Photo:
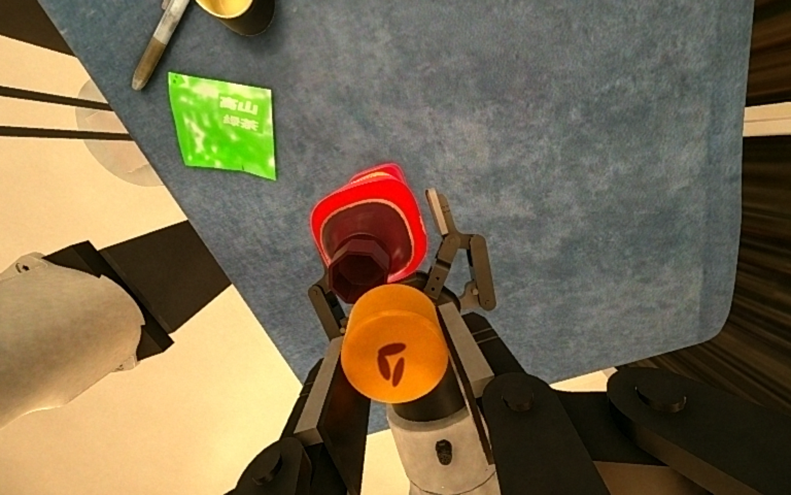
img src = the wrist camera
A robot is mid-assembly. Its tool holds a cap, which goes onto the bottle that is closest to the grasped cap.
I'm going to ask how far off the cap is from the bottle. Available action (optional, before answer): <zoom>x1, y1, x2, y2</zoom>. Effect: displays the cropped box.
<zoom>250, 170, 480, 400</zoom>
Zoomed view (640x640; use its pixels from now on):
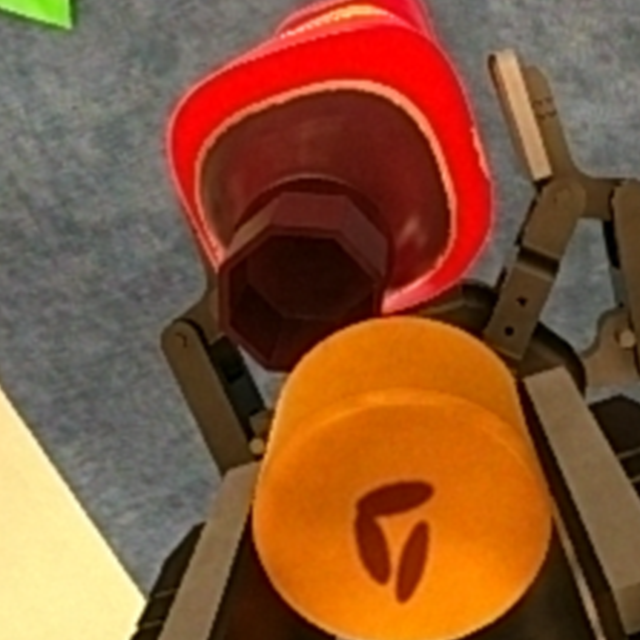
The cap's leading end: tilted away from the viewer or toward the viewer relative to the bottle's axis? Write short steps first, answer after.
If it were straight, the cap would be seen about 37° from end-on
It's seen about 32° from end-on
Its tail end leans 37 - 32 = 5° toward the viewer, so its leading end points away from the viewer
Answer: away
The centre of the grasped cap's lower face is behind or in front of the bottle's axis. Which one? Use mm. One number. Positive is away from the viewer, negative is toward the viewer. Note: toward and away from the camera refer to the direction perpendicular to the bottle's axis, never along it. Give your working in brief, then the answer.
Leading end at (400, 430), bottle at (300, 303)
Gap along the axis ≈ 18.7 mm
Pushed straight on, it lands at (400, 349)
Its miss has a component of 35.6 px away from the viewer
Scale that way ≈ 6.13 px/mm
Offset = 35.6 / 6.13 = 5.8 mm
Answer: 5.8
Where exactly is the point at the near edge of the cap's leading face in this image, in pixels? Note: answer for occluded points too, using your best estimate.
(417, 316)
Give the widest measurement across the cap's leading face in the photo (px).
250
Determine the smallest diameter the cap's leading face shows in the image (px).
220
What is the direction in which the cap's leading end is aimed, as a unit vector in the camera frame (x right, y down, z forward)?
[-0.02, -0.27, 0.96]
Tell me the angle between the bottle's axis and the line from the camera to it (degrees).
28
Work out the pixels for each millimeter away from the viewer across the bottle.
6.3
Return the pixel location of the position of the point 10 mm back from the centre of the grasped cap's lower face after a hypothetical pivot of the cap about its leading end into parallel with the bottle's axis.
(401, 488)
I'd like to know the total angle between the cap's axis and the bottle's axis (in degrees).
5
